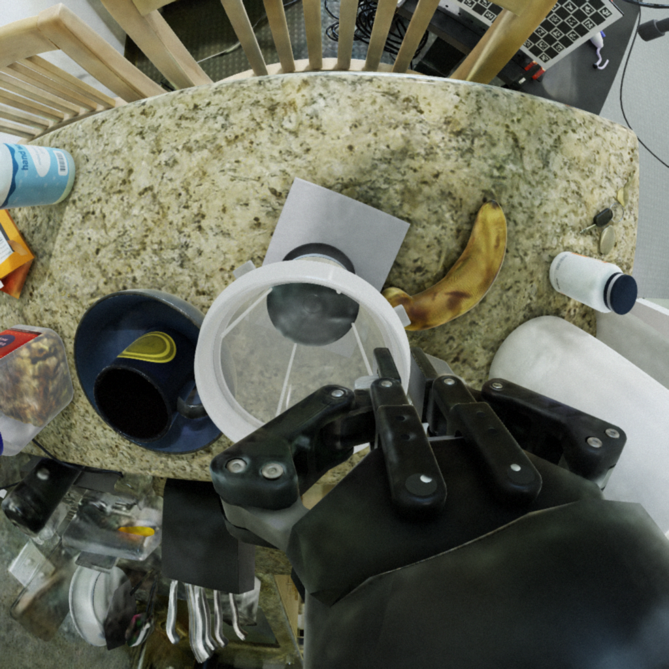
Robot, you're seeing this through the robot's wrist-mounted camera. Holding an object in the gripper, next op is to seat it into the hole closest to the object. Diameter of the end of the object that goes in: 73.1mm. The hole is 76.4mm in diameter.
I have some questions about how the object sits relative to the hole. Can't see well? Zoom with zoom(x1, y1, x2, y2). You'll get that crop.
zoom(200, 180, 440, 420)
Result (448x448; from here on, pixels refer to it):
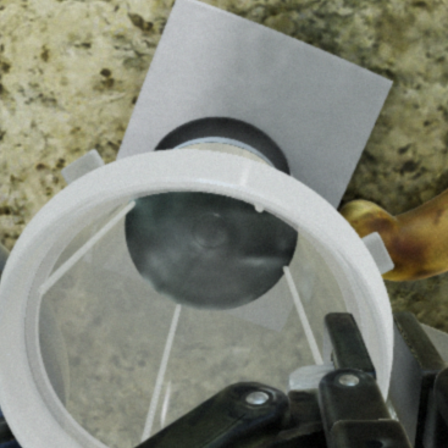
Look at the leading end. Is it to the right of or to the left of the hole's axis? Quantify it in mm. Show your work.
Leading end at [214, 211], hole at [216, 194]
Gap along the axis ≈ 15.8 mm
Pushed straight in, it lands at [215, 203]
Its miss has a component of 1.7 px to the left
Scale that way ≈ 2.04 px/mm
Offset = 1.7 / 2.04 = 0.8 mm
Answer: left, 0.8 mm
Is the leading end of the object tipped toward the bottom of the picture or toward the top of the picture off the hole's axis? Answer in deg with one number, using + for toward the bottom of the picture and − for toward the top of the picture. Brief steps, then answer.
Leading end at [214, 211]
50 mm back along its center line: [208, 243]
If it were straight, that would be at [209, 241]
The difference has a component of 1.9 px toward the bottom of the picture
At about 2.43 px/mm, that's 1.9 / 2.43 = 0.8 mm
Its tail end leans asin(0.8 / 50) = 1° that way, so its leading end points toward the top of the picture
Answer: -1
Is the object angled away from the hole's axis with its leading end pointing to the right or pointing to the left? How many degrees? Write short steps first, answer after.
Leading end at [214, 211]
50 mm back along its center line: [208, 243]
If it were straight, that would be at [209, 241]
The difference has a component of 0.7 px to the left
At about 2.54 px/mm, that's 0.7 / 2.54 = 0.3 mm
Its tail end leans asin(0.3 / 50) = 0° that way
Answer: 0°
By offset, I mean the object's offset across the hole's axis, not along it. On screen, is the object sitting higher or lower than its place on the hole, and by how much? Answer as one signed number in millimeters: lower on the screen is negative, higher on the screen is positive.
-4.7 mm
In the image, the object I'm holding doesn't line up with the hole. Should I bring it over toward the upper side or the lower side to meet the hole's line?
upper
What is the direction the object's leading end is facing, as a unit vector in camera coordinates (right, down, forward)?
[-0.01, -0.37, 0.93]
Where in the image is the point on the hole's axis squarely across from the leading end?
[215, 201]
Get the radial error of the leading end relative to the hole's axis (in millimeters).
4.8 mm
